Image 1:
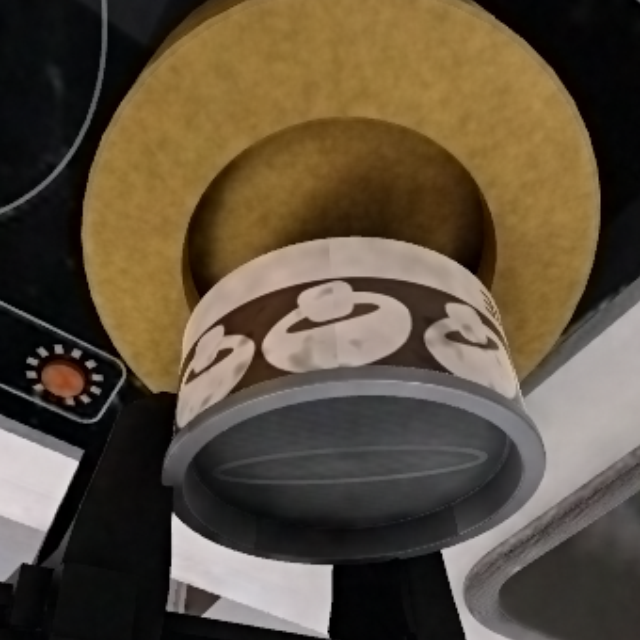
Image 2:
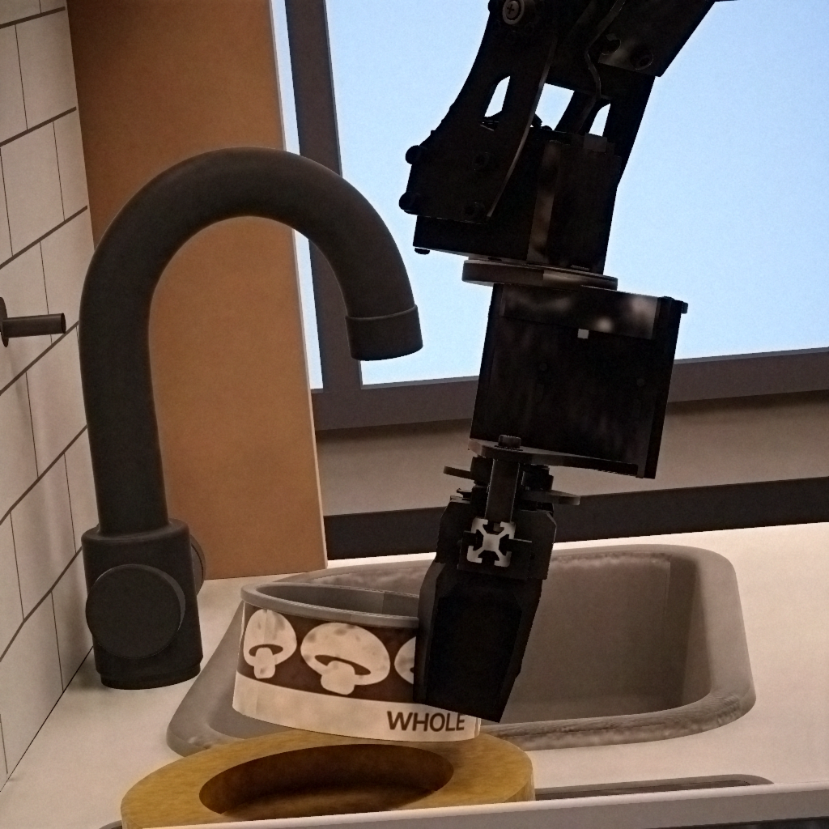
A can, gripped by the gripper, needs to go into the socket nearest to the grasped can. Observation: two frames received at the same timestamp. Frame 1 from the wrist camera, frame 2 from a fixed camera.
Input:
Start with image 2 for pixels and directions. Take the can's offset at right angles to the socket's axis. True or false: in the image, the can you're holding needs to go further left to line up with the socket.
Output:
True
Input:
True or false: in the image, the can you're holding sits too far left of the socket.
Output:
False
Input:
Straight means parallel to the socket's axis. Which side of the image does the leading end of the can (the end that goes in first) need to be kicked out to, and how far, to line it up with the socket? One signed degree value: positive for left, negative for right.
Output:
-12.1°
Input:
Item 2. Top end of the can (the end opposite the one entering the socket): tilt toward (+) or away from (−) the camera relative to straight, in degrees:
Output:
-7.4°
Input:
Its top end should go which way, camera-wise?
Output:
Toward the camera.
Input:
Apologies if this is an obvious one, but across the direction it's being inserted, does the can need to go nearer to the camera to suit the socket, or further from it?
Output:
nearer
